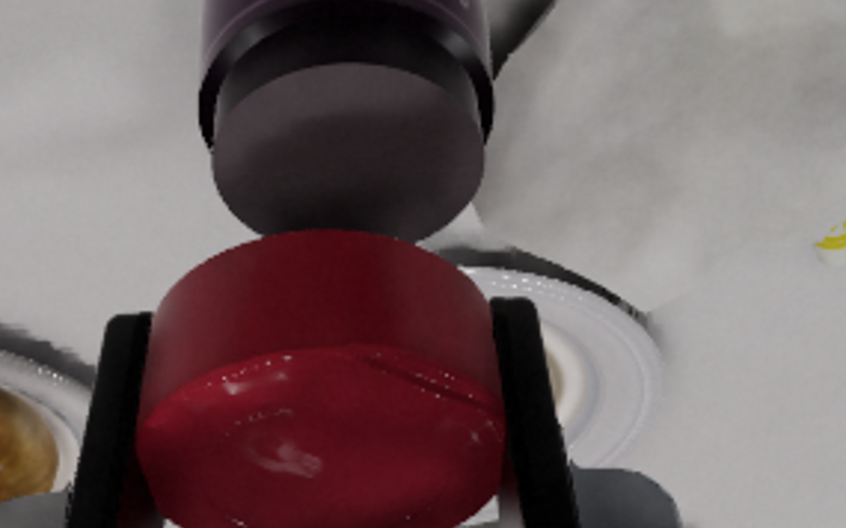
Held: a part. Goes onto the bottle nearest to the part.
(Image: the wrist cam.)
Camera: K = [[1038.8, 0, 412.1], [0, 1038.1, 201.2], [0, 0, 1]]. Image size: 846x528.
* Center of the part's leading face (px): [325, 348]
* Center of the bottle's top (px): [349, 169]
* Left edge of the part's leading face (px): [150, 354]
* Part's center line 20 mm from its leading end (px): [326, 470]
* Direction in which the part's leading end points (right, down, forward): [-0.07, -0.69, 0.72]
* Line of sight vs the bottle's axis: 45°
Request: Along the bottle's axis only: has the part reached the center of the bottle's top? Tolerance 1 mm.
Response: No
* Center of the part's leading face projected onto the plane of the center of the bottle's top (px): [323, 214]
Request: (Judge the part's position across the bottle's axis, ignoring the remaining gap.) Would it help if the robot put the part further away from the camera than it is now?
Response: No
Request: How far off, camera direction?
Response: 10 mm too far from the camera.
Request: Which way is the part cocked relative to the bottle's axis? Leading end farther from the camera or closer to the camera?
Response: Farther
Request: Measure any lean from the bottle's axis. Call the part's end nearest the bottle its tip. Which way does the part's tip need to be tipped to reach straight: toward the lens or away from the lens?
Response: Toward the lens, by 3°.
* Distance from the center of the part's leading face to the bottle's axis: 11 mm
